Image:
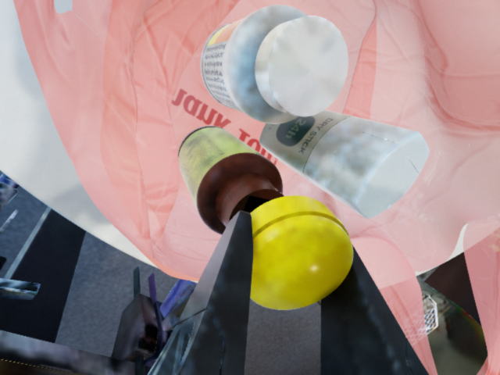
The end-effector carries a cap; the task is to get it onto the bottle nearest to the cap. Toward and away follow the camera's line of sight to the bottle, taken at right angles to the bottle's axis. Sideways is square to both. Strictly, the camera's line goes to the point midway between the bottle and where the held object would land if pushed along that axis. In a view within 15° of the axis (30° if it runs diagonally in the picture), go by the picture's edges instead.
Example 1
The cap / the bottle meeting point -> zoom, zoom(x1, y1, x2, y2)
zoom(170, 120, 390, 340)
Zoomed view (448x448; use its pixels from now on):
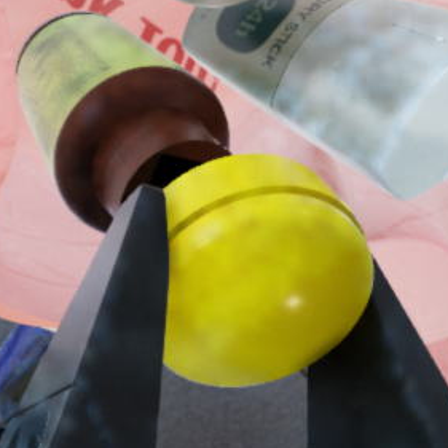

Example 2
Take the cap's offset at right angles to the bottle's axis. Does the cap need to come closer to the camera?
No.

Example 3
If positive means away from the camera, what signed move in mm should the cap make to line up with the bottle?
+5.2 mm

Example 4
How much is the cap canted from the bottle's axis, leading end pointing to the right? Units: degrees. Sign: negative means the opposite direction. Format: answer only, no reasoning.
10

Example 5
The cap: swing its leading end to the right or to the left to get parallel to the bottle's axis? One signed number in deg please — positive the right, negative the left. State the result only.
-10
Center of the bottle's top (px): (185, 203)
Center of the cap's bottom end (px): (235, 248)
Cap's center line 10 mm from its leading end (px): (253, 286)
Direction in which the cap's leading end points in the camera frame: [-0.19, -0.46, 0.87]
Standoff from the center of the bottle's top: 26.3 mm
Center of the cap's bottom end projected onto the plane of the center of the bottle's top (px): (180, 183)
